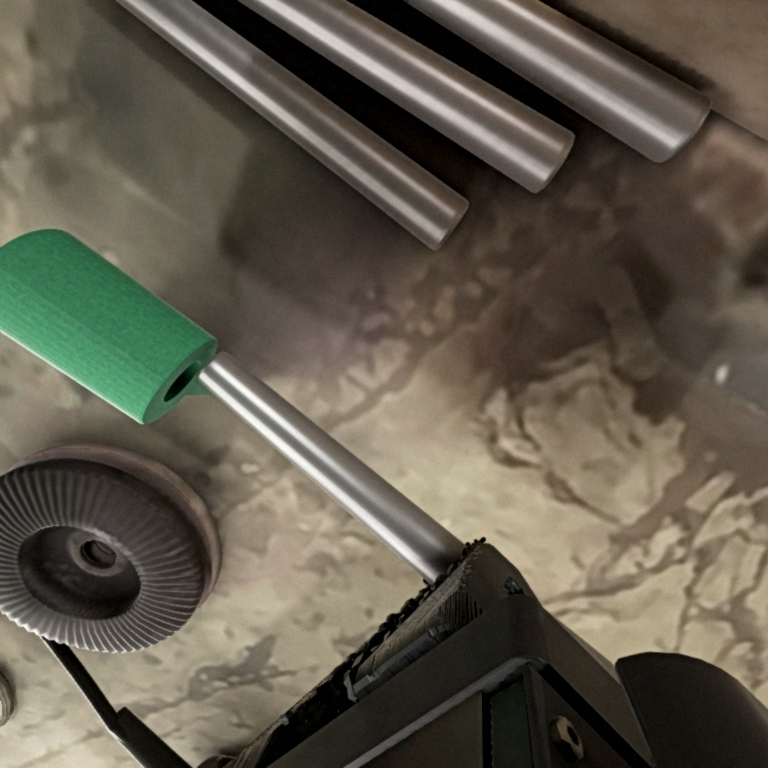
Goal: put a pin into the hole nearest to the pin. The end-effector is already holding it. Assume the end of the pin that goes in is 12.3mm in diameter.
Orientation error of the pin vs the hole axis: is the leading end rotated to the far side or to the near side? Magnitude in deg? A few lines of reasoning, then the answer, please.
If it were straight, the pin would be seen about 79° from end-on
It's seen about 77° from end-on
Its tail end leans 79 - 77 = 2° to the near side, so its leading end points to the far side
Final answer: far side, 2 degrees

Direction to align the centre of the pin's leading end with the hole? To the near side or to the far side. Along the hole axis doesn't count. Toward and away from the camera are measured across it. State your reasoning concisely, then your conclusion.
Leading end at [210, 364], hole at [182, 381]
Gap along the axis ≈ 3.3 mm
Pushed straight in, it lands at [199, 356]
Its miss has a component of 3.1 px to the near side
Scale that way ≈ 0.89 px/mm
Offset = 3.1 / 0.89 = 3.5 mm
Final answer: far side

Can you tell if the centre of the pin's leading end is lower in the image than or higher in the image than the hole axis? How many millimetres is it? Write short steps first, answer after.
Leading end at [210, 364], hole at [182, 381]
Gap along the axis ≈ 3.3 mm
Pushed straight in, it lands at [199, 356]
Its miss has a component of 30.1 px toward the top of the picture
Scale that way ≈ 3.83 px/mm
Offset = 30.1 / 3.83 = 7.9 mm
Final answer: higher, 7.9 mm

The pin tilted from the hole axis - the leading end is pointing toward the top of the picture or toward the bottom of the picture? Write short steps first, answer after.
Leading end at [210, 364]
50 mm back along its center line: [349, 481]
If it were straight, that would be at [357, 468]
The difference has a component of 15.2 px toward the bottom of the picture
At about 3.57 px/mm, that's 15.2 / 3.57 = 4.3 mm
Its tail end leans asin(4.3 / 50) = 5° that way, so its leading end points toward the top of the picture
Final answer: up

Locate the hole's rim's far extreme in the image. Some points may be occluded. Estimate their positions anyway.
[188, 383]

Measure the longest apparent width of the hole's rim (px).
54 px

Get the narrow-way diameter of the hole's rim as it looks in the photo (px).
12 px

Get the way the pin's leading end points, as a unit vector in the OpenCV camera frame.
[-0.74, -0.66, -0.11]

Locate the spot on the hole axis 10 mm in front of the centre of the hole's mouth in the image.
[214, 402]

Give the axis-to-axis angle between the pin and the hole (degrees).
5 degrees
